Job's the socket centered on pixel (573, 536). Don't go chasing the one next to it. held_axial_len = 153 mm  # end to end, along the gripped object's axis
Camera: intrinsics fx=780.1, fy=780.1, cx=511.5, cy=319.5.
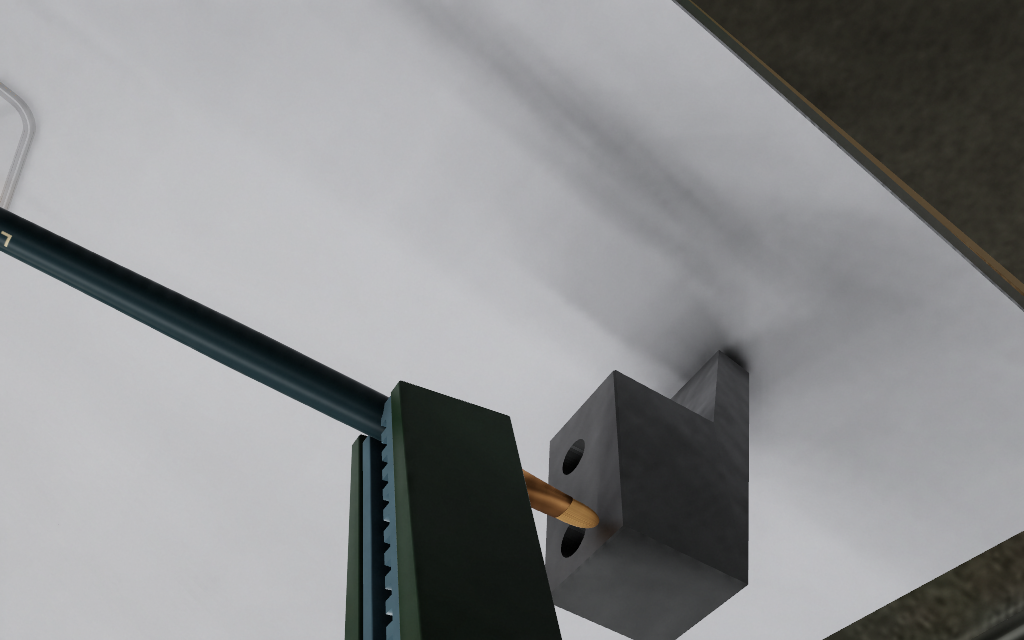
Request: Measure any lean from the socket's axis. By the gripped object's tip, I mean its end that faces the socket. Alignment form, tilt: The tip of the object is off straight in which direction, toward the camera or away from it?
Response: The tip is off straight by 2° away from the camera.

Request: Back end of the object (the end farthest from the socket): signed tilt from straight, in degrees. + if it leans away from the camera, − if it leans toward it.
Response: -2°

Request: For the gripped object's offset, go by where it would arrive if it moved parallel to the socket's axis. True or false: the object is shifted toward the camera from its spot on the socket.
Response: True

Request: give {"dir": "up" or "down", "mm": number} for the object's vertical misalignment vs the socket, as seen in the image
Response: {"dir": "up", "mm": 4.3}

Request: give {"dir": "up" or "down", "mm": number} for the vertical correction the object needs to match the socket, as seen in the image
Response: {"dir": "down", "mm": 4.3}

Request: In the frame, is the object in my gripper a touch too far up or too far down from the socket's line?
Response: up
